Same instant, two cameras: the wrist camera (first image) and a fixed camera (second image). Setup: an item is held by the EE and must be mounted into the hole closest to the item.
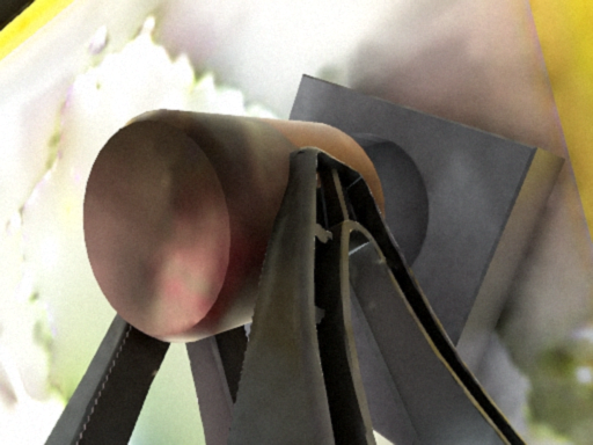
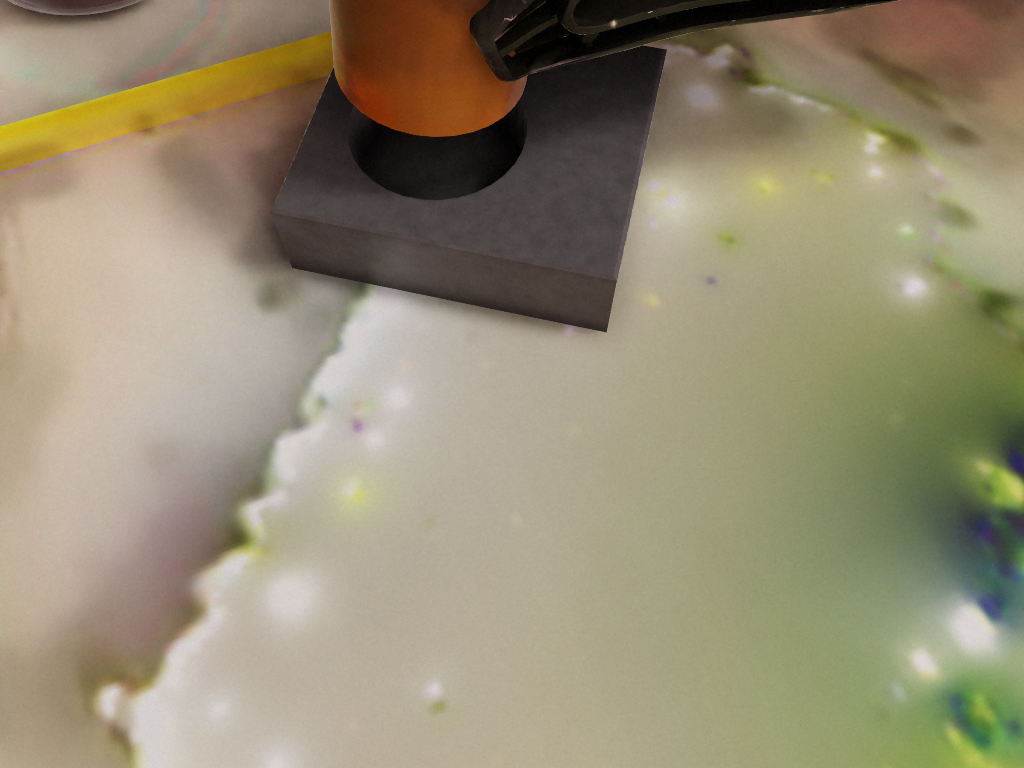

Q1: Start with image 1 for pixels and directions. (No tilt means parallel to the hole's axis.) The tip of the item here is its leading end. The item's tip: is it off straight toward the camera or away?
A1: Away, by 3°.

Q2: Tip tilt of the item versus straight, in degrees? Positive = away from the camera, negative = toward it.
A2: +3°

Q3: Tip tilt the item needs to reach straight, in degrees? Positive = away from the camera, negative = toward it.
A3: -3°

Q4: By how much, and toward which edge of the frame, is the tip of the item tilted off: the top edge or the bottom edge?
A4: 6° toward the top edge

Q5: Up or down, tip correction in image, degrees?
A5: Down 6°

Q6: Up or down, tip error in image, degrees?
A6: Up 6°
